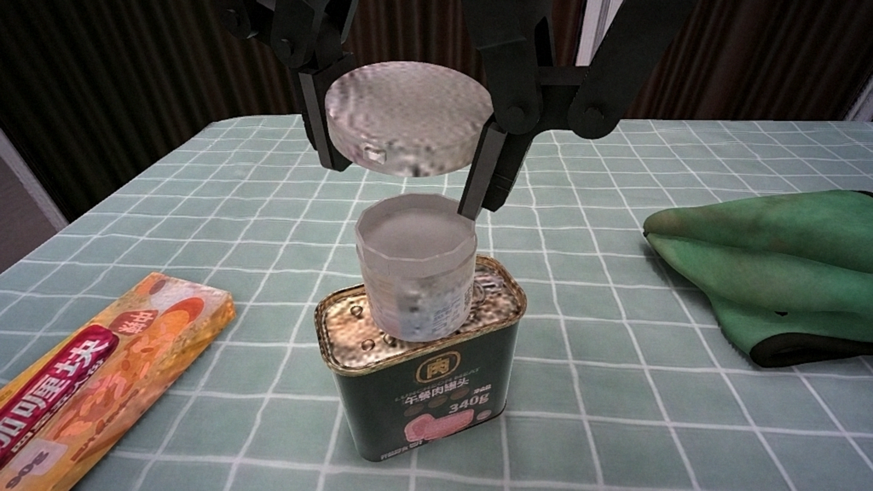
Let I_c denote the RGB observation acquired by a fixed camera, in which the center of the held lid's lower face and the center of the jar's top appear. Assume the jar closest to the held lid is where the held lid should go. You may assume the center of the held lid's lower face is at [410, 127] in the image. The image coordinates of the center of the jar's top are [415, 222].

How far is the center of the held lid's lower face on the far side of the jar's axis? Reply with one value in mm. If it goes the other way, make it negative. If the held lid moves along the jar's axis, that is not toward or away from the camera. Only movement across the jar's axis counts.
+0.6
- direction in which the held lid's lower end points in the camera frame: [-0.07, 0.67, 0.74]
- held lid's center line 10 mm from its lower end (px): [411, 100]
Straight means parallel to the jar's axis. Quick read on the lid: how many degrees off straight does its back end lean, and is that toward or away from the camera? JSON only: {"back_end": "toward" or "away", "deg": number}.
{"back_end": "toward", "deg": 10}
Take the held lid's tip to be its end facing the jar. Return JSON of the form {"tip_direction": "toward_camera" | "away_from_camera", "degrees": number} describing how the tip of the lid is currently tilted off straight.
{"tip_direction": "away_from_camera", "degrees": 10}
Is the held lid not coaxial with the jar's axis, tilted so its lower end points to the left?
yes
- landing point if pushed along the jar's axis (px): [416, 221]
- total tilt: 11 degrees
